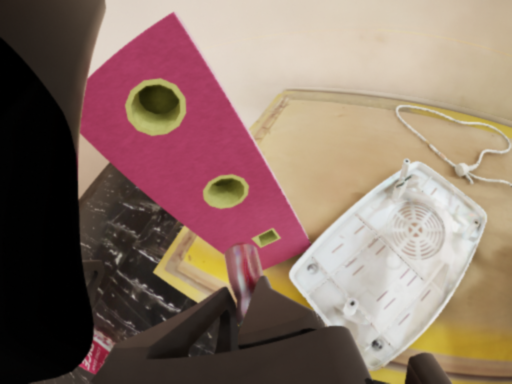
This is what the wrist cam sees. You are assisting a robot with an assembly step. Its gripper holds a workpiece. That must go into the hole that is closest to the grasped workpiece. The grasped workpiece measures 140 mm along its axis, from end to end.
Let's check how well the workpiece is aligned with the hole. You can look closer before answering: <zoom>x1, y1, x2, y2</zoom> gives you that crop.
<zoom>110, 140, 310, 340</zoom>
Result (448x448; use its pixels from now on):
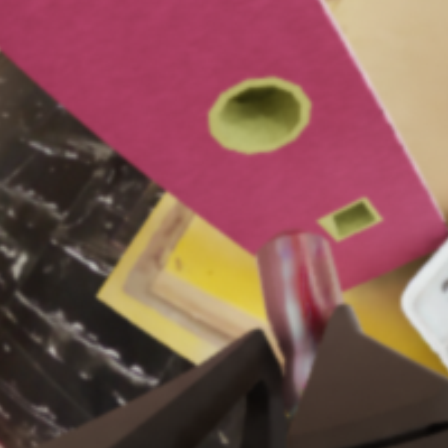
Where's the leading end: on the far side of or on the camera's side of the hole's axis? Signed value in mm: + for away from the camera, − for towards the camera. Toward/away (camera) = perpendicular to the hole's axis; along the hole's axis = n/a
14.0
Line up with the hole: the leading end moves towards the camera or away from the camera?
towards
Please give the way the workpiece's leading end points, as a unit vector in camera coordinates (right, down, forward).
[-0.22, -0.75, 0.62]
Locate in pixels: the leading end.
(289, 238)
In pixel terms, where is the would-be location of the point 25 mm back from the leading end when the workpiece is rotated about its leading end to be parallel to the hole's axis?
(310, 318)
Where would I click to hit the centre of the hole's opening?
(260, 117)
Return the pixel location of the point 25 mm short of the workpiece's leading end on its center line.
(307, 321)
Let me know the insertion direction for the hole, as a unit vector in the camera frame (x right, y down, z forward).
[-0.25, -0.69, 0.68]
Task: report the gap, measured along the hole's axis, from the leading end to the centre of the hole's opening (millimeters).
35.5 mm
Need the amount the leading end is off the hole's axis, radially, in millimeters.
14.0 mm
